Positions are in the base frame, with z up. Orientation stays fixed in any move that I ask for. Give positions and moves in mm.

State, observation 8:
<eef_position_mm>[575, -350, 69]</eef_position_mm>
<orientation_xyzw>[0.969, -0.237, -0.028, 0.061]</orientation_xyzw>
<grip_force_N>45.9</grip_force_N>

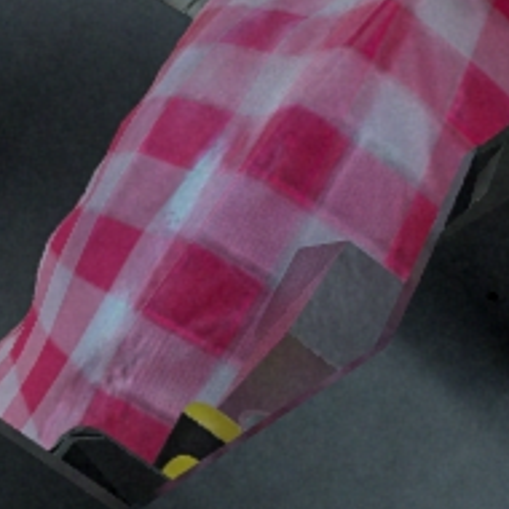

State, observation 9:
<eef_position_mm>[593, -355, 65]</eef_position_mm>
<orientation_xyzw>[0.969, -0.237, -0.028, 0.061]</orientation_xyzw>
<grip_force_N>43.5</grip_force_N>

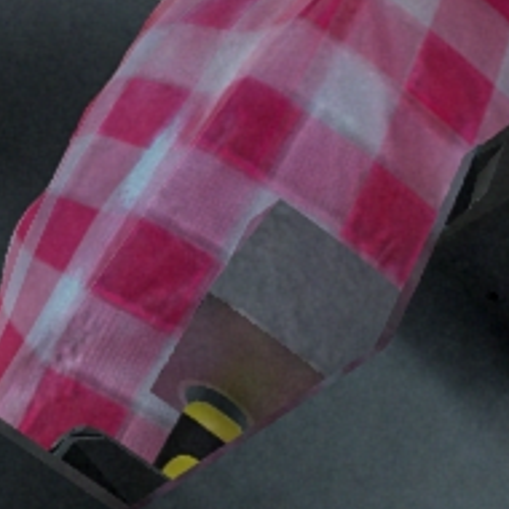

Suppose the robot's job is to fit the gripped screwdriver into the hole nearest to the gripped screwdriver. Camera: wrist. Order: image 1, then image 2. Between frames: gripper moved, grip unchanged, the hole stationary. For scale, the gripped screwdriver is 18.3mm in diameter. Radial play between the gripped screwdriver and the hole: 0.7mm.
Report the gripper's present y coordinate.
-355
